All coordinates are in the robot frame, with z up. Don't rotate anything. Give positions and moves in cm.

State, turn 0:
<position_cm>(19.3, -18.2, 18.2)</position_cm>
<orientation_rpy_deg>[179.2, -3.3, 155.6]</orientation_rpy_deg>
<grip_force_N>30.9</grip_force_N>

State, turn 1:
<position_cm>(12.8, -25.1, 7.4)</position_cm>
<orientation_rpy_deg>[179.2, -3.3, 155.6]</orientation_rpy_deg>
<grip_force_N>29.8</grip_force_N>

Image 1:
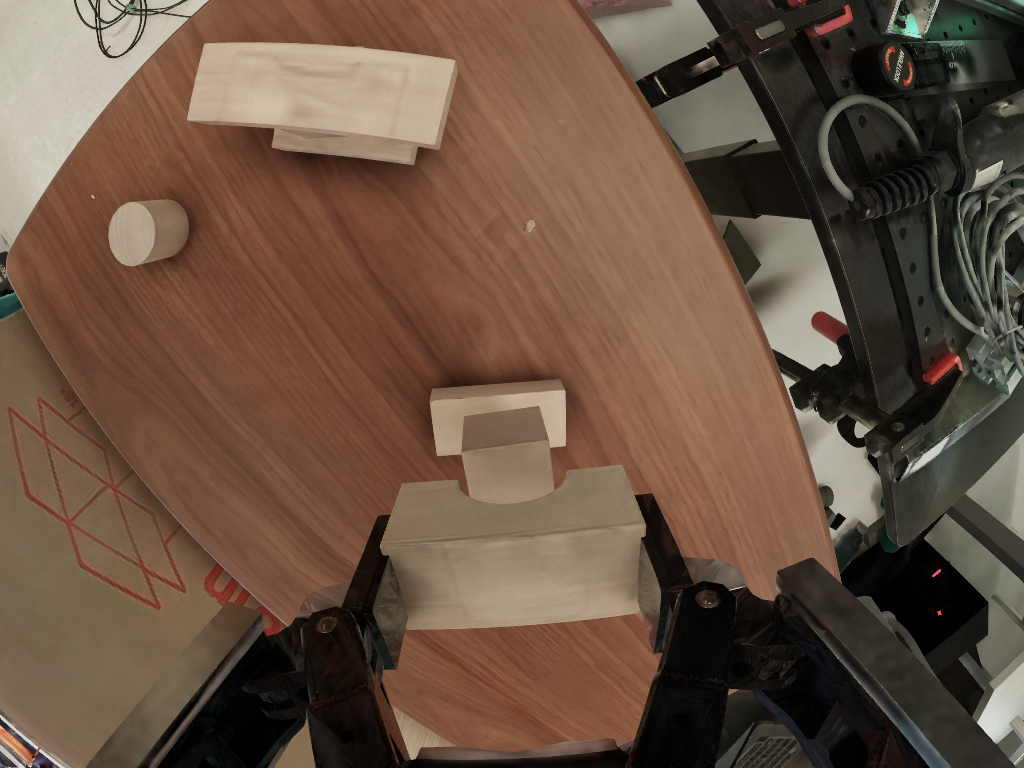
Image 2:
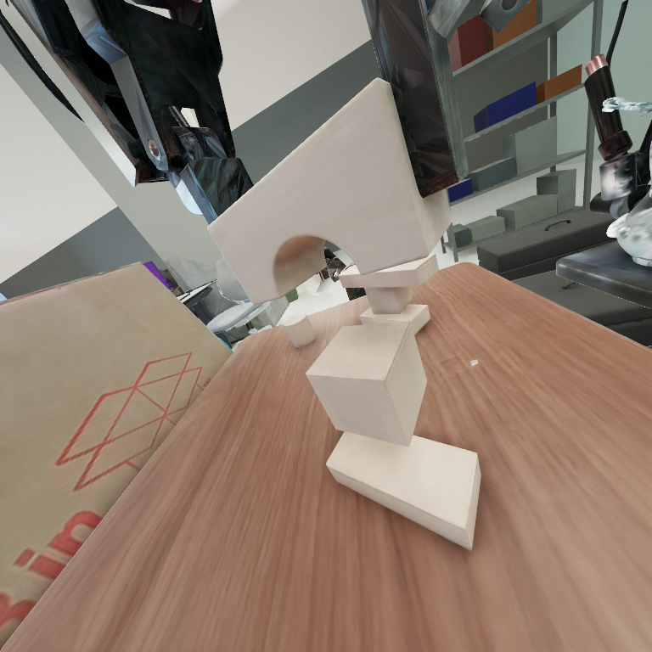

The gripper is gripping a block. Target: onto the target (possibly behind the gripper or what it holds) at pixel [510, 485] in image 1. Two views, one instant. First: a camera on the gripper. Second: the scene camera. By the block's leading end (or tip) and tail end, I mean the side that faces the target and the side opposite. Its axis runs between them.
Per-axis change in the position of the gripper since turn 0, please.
(-6.5, -6.9, -10.8)

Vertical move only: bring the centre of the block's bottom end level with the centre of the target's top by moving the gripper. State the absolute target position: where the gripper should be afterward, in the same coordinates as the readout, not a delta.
(12.8, -25.1, 4.8)

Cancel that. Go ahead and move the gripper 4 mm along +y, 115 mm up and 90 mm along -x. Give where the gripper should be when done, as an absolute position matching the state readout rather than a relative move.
(3.8, -24.7, 18.9)
